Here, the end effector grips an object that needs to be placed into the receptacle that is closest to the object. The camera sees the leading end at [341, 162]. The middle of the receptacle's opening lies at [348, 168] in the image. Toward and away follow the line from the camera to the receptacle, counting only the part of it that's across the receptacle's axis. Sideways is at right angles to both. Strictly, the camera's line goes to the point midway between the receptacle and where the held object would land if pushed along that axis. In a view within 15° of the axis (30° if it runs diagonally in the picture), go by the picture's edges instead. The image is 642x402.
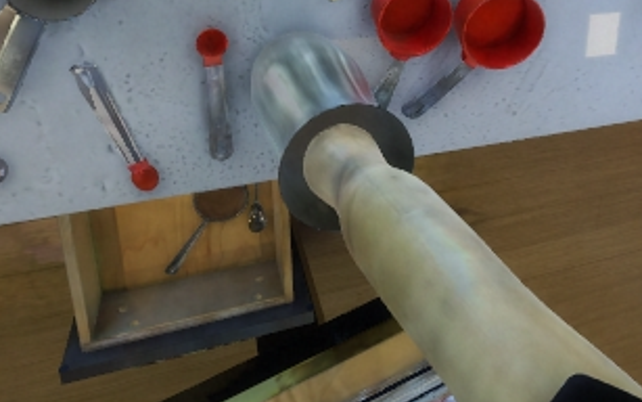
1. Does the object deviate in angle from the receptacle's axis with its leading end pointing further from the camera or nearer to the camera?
further

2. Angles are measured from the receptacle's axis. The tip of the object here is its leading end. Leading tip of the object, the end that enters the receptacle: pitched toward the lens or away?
Away

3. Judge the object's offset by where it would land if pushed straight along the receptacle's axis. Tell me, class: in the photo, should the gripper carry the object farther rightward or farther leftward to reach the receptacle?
It should carry it farther rightward.

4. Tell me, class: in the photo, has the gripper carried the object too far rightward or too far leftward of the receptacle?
It has carried it too far leftward.

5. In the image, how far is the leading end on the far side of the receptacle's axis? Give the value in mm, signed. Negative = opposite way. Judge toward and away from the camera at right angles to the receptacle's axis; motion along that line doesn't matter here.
-12

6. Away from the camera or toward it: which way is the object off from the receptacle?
toward

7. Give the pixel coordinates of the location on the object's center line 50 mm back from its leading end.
[363, 188]

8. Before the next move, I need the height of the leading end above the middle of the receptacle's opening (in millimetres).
9 mm

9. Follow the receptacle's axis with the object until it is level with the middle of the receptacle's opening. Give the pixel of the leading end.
[337, 154]

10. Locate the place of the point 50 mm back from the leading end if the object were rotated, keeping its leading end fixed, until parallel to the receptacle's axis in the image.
[368, 213]
